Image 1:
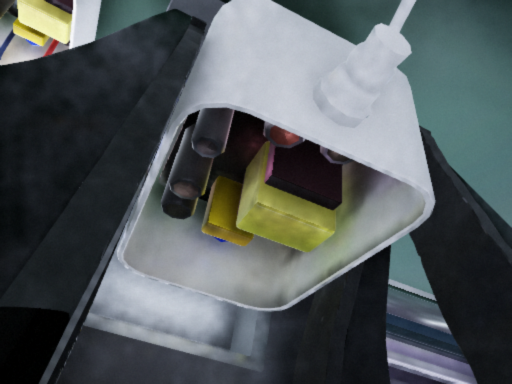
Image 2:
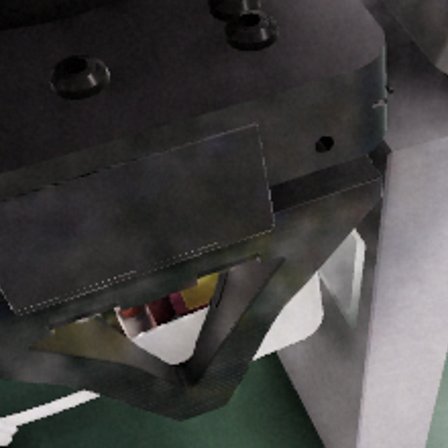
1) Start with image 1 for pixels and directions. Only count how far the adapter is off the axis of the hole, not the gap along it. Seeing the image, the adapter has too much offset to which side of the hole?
The right

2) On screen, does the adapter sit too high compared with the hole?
Yes

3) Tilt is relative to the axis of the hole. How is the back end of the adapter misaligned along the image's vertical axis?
Tilted up

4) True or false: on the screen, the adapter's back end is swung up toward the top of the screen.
True

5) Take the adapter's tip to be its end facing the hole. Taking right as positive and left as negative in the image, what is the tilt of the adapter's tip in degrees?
-3°

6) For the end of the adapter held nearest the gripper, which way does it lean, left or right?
right
